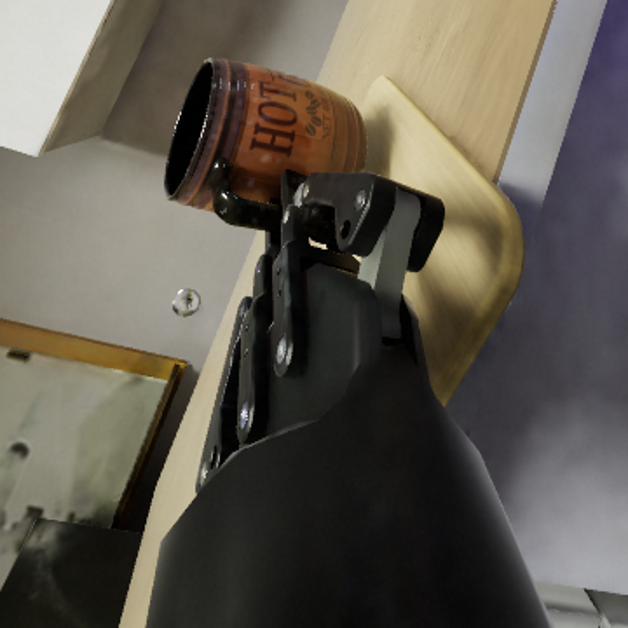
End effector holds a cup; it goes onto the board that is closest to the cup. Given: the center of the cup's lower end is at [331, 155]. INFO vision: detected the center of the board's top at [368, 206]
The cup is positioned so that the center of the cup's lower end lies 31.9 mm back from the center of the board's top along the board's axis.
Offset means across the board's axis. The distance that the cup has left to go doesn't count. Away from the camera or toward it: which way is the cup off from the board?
away

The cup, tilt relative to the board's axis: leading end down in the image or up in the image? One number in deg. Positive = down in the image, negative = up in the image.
-6

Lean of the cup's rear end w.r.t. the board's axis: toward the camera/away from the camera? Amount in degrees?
20° toward

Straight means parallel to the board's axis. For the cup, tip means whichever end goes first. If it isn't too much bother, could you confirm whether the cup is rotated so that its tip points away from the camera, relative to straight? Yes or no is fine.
Yes

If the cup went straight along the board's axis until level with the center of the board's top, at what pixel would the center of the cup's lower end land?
[369, 169]
